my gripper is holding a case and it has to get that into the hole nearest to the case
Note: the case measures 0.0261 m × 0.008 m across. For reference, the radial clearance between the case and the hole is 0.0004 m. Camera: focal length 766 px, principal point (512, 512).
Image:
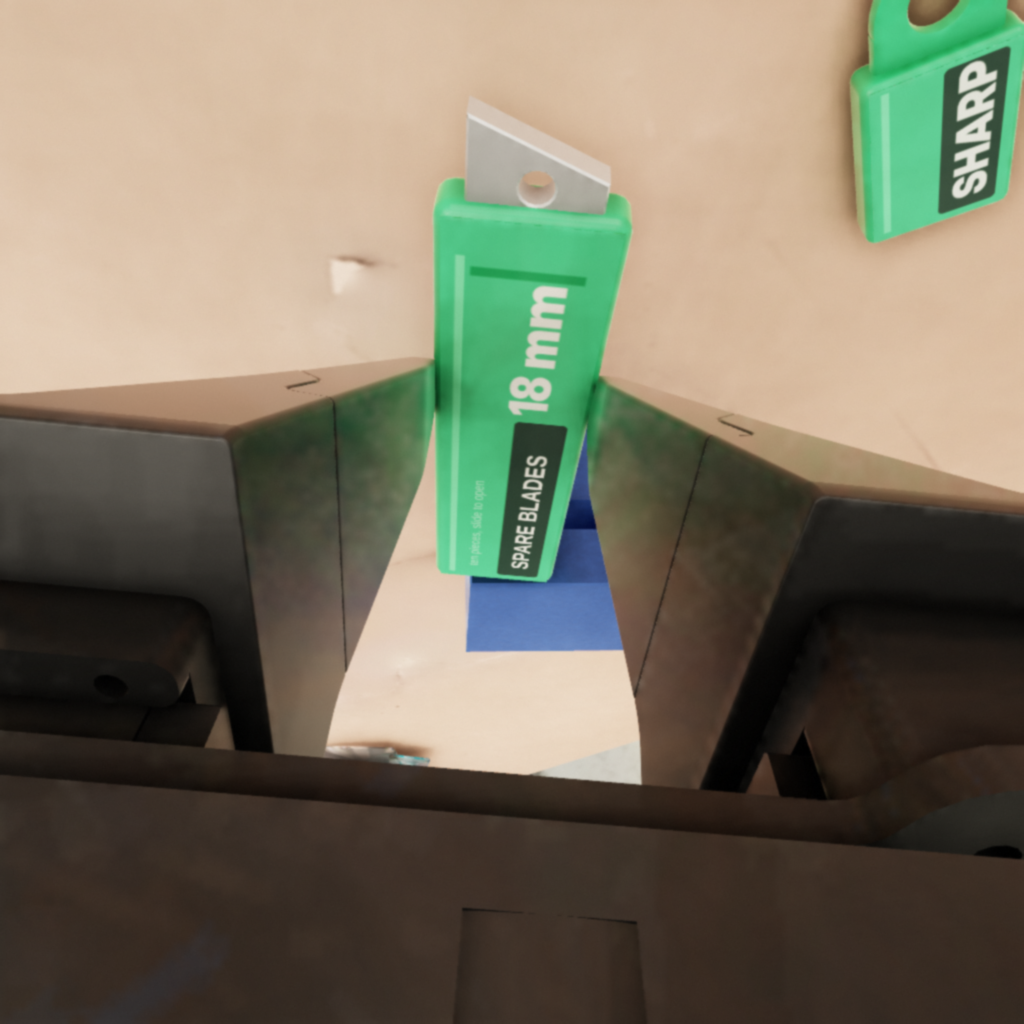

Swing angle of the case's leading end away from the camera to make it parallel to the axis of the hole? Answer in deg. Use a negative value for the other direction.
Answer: -0.4
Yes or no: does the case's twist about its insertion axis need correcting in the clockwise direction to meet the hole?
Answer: No
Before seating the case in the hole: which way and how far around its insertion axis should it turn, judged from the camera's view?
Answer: counterclockwise 5.6°
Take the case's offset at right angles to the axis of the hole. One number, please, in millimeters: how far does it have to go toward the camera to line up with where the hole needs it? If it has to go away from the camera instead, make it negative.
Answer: -17.9 mm
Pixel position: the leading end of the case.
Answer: (494, 566)
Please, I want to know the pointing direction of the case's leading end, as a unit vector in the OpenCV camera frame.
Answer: [-0.08, 0.57, 0.82]
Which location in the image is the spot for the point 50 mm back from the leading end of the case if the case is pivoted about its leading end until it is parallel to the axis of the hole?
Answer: (510, 416)
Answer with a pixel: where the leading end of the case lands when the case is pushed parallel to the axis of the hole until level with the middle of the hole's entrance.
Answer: (494, 568)
